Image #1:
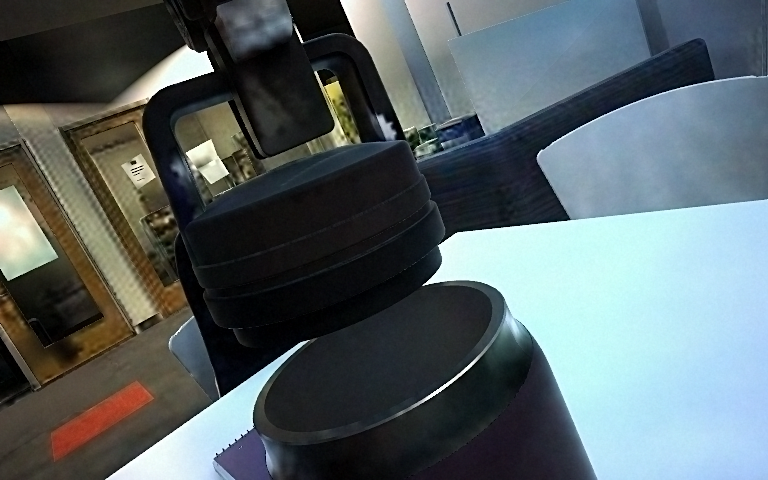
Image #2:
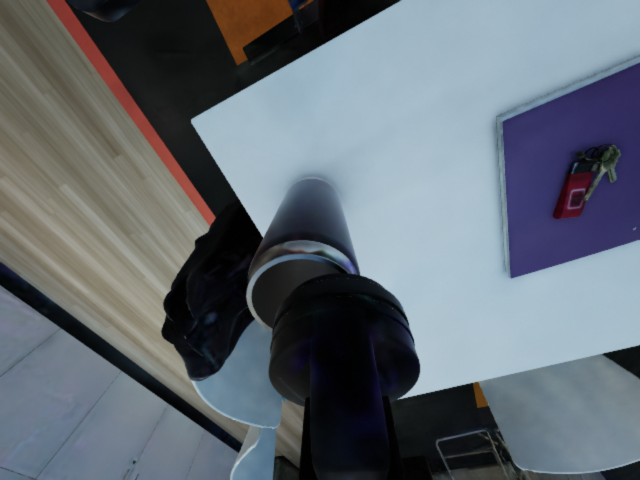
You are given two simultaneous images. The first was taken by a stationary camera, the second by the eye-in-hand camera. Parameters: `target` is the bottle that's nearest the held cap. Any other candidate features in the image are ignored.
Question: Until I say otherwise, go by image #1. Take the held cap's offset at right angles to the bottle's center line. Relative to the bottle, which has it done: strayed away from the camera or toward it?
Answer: away

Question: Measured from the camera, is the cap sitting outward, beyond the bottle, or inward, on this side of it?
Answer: Outward

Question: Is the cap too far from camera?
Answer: Yes

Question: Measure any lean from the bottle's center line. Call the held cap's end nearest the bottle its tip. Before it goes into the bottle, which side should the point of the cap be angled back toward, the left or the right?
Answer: It should be angled back toward the right.

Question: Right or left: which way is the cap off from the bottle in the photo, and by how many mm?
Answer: Left, 2 mm

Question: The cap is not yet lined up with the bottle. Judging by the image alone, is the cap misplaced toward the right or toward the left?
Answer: Toward the left

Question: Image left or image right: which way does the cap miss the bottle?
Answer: Image left
